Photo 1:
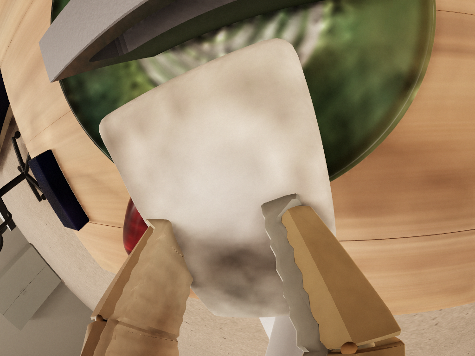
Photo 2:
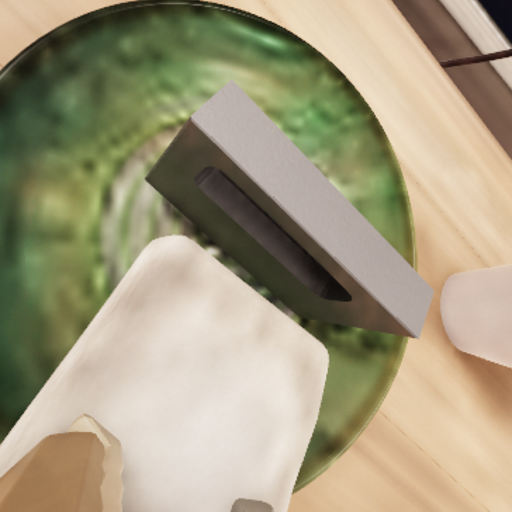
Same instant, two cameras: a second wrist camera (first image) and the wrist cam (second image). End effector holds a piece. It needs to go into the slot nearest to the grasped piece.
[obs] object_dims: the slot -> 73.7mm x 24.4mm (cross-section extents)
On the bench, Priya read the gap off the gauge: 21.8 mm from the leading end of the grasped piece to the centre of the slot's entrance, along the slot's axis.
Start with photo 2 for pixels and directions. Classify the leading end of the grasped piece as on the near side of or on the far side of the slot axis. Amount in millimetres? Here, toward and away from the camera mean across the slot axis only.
near side, 5.7 mm

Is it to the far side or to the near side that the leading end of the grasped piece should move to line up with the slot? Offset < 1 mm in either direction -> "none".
far side

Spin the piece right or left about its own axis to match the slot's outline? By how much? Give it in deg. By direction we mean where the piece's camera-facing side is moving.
left, 8°

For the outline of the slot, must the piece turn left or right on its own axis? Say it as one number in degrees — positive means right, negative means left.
-8

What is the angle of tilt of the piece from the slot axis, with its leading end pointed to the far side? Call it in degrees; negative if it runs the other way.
2

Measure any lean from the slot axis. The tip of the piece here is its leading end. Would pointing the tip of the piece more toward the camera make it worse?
No
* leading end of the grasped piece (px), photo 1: (180, 76)
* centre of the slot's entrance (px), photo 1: (168, 19)
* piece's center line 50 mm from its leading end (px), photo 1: (233, 210)
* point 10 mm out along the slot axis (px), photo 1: (176, 44)
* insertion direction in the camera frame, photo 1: [-0.28, -0.85, -0.44]
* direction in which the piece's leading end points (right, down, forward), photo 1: [-0.34, -0.88, -0.34]
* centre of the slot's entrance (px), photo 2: (274, 240)
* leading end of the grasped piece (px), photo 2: (252, 295)
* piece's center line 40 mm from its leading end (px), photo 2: (180, 441)
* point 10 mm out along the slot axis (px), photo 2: (259, 262)
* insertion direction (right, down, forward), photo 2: [0.52, -0.68, 0.52]
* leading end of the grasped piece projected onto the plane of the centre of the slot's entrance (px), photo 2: (286, 241)
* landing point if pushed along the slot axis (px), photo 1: (160, 16)

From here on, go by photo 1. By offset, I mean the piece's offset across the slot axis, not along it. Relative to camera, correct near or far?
Far

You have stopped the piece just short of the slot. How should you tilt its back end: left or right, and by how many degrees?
Left, 2°

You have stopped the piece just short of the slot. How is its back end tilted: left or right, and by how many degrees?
Right, 2°
